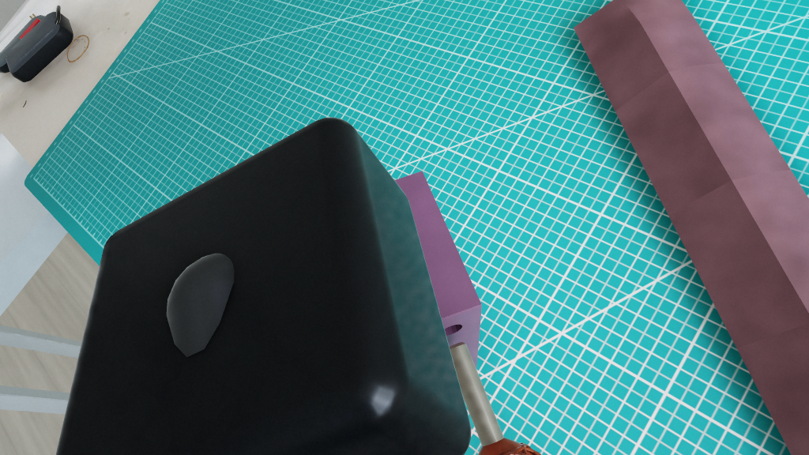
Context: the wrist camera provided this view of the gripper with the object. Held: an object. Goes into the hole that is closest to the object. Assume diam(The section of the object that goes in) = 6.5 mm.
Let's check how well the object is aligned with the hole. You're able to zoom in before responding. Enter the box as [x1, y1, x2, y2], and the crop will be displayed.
[360, 285, 530, 455]
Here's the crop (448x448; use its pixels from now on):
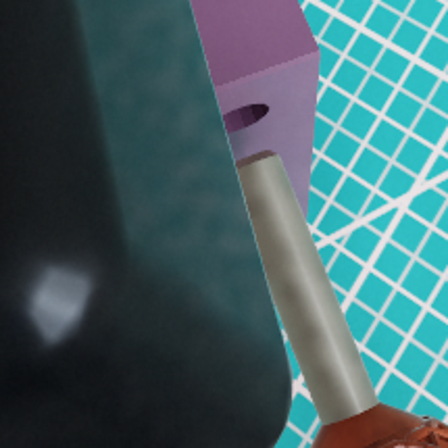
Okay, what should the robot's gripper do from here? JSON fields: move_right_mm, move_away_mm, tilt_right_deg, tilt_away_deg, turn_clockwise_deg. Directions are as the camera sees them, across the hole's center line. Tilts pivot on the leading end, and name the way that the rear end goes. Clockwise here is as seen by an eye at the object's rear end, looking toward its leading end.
{"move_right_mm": 0.6, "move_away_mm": -3.2, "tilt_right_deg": 0, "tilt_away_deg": -13, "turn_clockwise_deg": 0}
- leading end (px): (248, 157)
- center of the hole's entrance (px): (239, 119)
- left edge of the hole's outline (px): (208, 131)
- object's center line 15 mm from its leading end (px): (300, 288)
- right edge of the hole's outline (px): (269, 107)
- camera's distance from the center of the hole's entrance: 16.0 cm
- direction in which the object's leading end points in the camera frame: [-0.35, -0.89, 0.30]
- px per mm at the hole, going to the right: 8.9
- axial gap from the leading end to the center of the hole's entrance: 0.4 cm
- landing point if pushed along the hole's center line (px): (237, 129)
